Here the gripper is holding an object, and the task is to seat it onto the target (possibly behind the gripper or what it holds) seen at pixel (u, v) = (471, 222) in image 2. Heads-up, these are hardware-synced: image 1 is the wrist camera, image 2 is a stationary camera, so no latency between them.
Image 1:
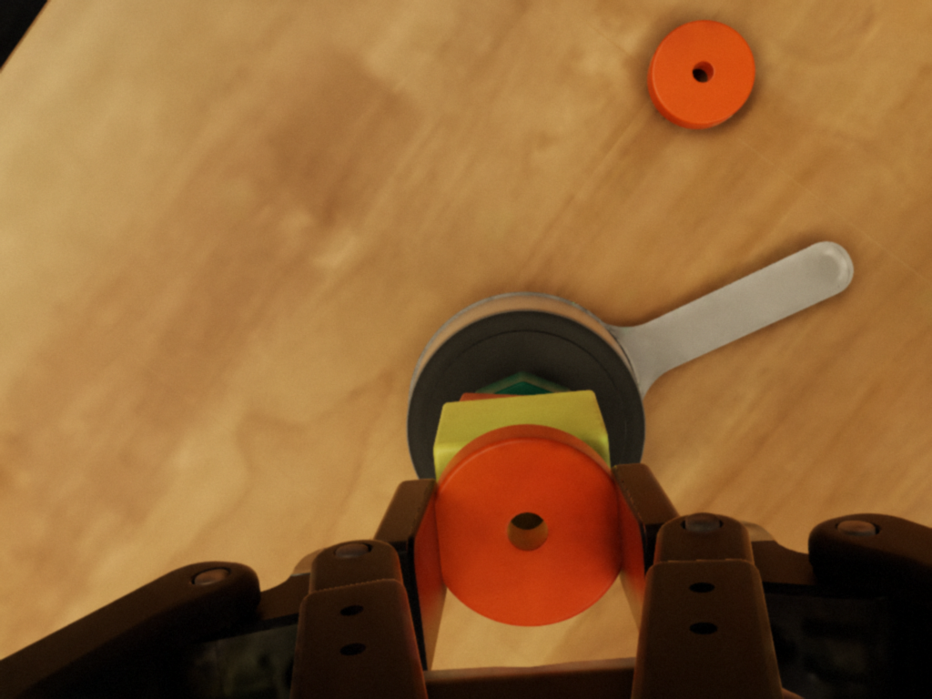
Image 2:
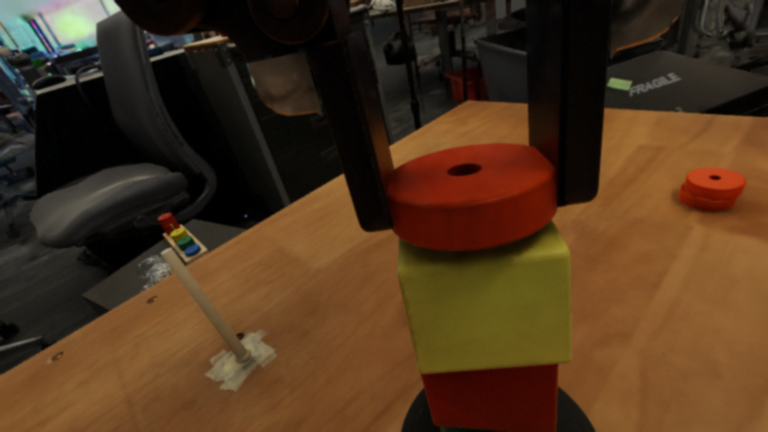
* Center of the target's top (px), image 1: (526, 509)
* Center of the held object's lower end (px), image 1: (526, 514)
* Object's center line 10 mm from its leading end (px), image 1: (527, 535)
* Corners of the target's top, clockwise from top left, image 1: (431, 445), (607, 430), (620, 573), (445, 586)
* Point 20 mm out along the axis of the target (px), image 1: (526, 536)
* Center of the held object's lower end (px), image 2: (469, 210)
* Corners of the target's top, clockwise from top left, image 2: (399, 202), (531, 181), (572, 250), (395, 273)
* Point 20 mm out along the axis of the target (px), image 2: (461, 141)
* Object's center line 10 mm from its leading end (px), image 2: (463, 169)
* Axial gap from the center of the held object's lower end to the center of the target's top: 3.0 mm
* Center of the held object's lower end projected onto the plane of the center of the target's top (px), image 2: (470, 221)
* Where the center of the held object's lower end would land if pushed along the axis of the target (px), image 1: (526, 510)
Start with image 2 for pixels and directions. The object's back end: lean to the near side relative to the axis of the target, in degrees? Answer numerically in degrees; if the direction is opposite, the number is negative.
-8
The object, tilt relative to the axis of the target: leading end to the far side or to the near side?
Near side
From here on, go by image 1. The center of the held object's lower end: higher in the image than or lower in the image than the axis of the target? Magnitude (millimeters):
0.3 mm lower
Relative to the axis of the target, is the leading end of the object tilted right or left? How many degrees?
1 degree left
